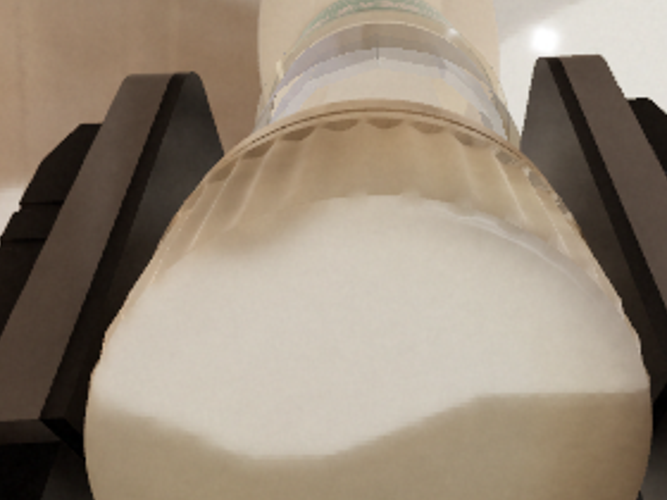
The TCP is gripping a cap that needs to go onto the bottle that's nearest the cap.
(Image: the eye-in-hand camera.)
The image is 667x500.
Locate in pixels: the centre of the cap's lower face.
(376, 294)

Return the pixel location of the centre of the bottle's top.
(387, 185)

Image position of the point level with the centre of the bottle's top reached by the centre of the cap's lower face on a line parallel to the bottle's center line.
(375, 196)

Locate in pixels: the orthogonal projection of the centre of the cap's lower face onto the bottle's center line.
(393, 280)

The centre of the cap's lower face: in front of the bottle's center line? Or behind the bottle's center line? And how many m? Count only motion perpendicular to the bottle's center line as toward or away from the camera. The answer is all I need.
0.0015 m behind

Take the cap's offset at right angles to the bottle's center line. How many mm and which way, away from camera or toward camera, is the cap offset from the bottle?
1.5 mm away from the camera.

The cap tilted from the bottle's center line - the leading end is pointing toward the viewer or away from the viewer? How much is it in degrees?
0.8 degrees away

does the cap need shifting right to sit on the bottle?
yes

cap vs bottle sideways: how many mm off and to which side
1.7 mm, left
